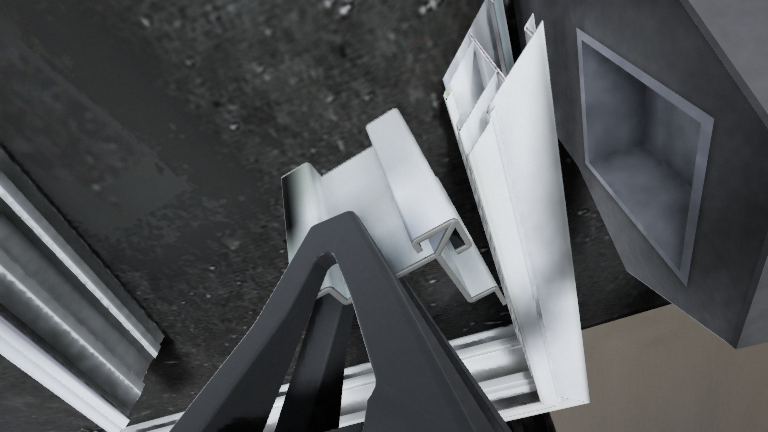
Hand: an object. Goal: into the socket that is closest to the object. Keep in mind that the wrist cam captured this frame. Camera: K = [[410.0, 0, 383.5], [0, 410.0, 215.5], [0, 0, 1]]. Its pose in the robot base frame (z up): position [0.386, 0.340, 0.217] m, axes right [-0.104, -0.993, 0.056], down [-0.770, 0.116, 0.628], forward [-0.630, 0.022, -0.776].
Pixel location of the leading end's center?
(450, 201)

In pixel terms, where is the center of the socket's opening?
(627, 148)

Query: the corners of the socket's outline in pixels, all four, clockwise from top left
(581, 39), (701, 123), (680, 271), (588, 162)

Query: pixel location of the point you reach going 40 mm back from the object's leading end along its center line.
(348, 258)

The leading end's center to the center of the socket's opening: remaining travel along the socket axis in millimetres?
57 mm

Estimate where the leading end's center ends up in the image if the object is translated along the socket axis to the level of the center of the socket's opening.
(630, 143)

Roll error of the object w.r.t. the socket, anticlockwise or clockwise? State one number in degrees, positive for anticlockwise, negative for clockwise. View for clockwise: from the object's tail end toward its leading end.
-7

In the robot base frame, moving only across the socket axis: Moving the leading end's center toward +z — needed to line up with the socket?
no

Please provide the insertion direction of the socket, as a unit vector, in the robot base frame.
[0.25, -0.97, 0.00]

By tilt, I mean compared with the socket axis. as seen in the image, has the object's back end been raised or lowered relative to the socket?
it's been lowered.

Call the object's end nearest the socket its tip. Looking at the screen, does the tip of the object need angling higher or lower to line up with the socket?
Lower

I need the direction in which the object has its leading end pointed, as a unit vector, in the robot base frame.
[0.39, -0.91, -0.12]

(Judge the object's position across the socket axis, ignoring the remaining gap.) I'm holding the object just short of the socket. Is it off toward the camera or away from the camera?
It's off toward the camera.

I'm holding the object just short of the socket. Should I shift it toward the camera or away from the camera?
I should shift it away from the camera.
